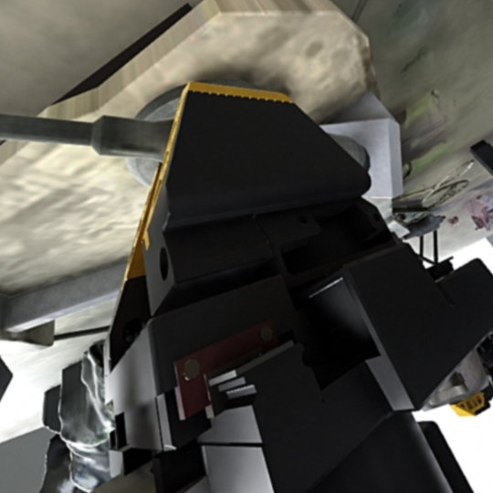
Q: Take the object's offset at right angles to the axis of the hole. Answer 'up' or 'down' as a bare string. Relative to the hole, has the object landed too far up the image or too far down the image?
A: up
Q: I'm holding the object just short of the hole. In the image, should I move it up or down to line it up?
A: down
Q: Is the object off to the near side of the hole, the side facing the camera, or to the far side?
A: near
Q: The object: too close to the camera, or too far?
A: Too close
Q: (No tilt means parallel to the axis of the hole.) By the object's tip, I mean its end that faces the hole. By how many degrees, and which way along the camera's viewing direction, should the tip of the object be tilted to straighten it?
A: 24° away from the camera
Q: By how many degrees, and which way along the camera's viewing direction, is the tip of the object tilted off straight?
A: 24° toward the camera
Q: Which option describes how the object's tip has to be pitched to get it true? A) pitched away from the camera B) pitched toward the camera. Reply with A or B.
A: A
